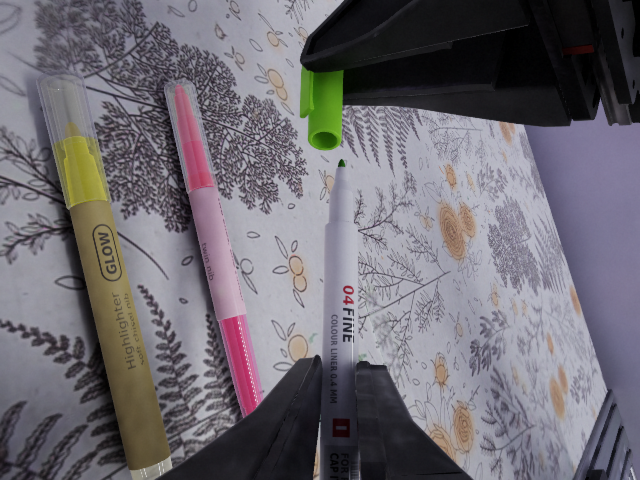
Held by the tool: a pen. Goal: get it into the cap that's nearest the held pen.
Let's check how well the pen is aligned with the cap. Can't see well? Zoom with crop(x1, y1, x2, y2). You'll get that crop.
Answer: crop(280, 120, 420, 260)
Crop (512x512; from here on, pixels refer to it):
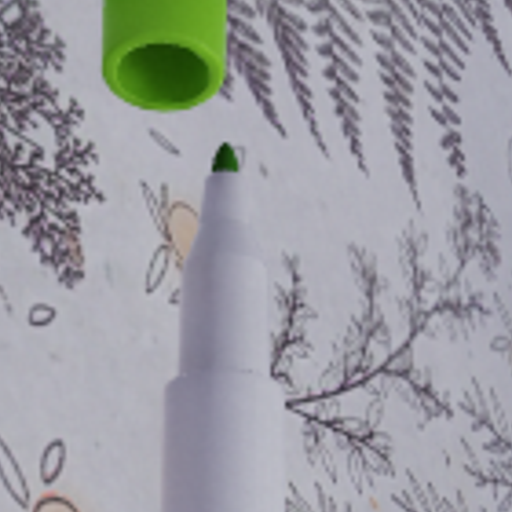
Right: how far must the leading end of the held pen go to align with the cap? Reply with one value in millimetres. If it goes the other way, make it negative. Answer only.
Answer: -5.8
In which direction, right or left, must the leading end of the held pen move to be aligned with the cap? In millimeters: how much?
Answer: 5.8 mm left
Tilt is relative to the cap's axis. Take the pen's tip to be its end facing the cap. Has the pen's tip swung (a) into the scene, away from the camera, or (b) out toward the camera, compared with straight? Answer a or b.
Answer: b
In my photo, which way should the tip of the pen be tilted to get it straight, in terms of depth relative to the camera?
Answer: Away from the camera
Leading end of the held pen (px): [225, 143]
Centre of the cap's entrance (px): [162, 74]
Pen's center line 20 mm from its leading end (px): [223, 352]
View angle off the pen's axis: 61°
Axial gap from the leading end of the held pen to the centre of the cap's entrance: 7.4 mm
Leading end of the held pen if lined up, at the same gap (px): [160, 140]
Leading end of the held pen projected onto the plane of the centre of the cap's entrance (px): [226, 76]
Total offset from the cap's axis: 5.8 mm
